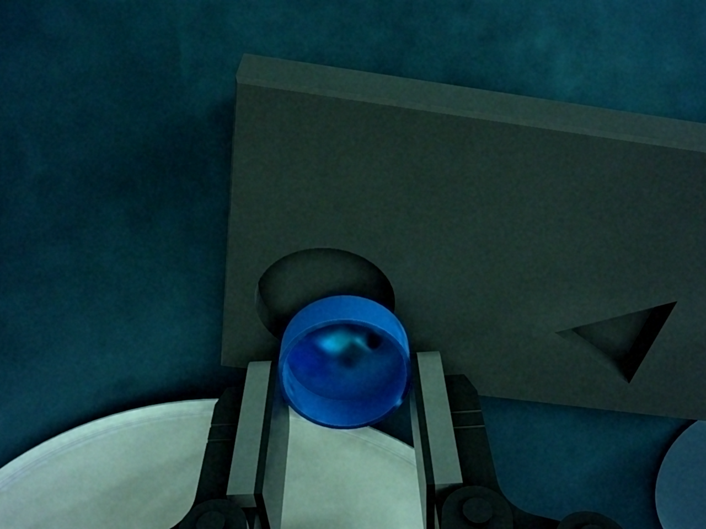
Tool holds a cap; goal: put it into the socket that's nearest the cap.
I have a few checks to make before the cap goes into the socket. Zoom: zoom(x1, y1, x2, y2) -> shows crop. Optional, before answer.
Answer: zoom(140, 210, 420, 490)
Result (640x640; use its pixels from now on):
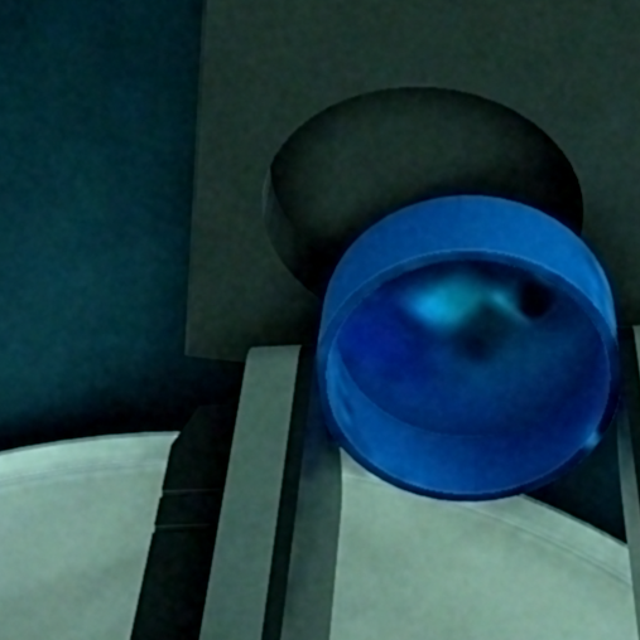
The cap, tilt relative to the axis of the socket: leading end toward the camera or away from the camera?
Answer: away
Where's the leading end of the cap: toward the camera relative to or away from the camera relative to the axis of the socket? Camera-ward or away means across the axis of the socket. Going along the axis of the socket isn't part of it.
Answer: away
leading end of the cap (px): [468, 320]
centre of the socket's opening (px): [422, 215]
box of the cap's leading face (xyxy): [323, 193, 613, 437]
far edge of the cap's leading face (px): [462, 437]
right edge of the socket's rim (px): [582, 222]
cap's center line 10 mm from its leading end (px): [468, 377]
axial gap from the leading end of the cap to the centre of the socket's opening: 5.2 mm
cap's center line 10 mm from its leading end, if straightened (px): [466, 393]
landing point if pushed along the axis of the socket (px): [469, 285]
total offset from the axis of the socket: 11.0 mm
